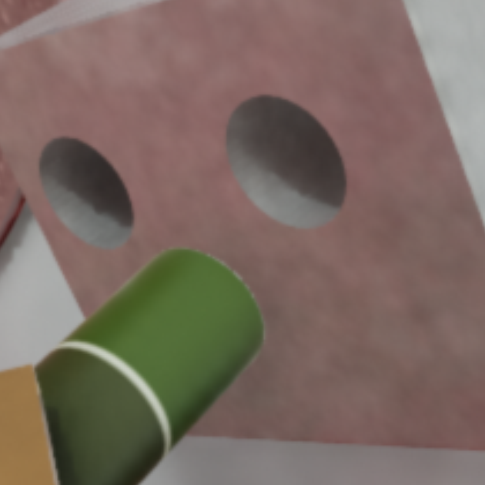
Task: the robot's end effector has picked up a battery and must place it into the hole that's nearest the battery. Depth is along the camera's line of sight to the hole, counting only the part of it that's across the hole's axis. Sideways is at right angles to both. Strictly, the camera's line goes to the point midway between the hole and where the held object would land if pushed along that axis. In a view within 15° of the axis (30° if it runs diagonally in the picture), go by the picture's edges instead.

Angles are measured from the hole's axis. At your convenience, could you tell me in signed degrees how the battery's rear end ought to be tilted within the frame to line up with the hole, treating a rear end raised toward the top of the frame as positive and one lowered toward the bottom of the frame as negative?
+4°
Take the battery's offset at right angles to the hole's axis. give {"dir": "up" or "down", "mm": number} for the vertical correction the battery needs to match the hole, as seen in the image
{"dir": "up", "mm": 6.4}
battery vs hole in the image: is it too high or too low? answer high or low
low
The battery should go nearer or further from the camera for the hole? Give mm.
Further, 2.1 mm.
